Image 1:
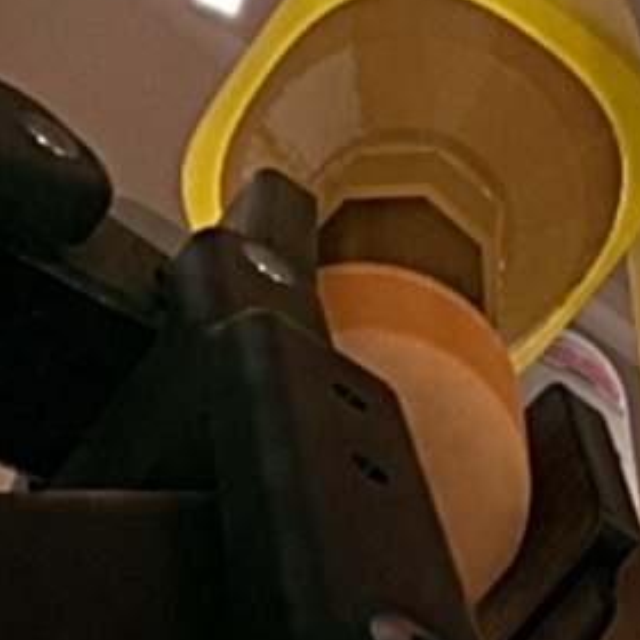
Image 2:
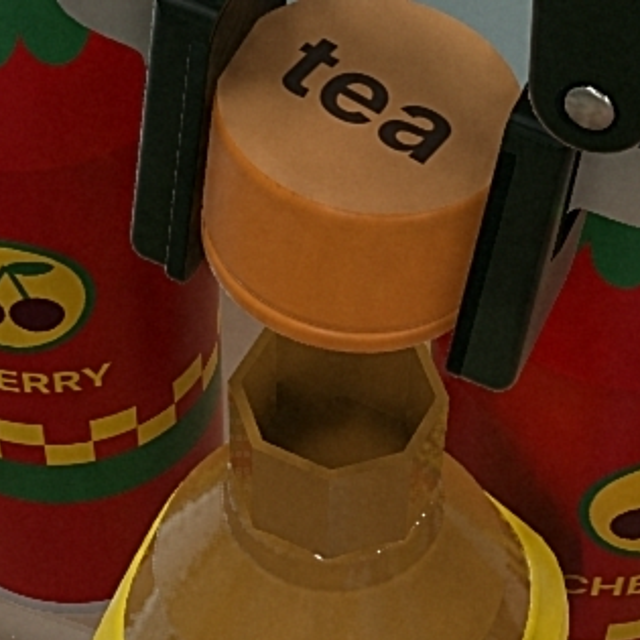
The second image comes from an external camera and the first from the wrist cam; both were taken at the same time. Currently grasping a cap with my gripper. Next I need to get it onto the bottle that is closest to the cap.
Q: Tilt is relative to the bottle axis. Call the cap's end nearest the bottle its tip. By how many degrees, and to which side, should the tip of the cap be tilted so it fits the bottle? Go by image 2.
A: 4° to the right

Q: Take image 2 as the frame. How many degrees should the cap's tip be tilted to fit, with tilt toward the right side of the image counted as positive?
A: 4°

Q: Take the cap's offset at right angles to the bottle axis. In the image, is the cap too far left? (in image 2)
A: No

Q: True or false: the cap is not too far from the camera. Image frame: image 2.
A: True
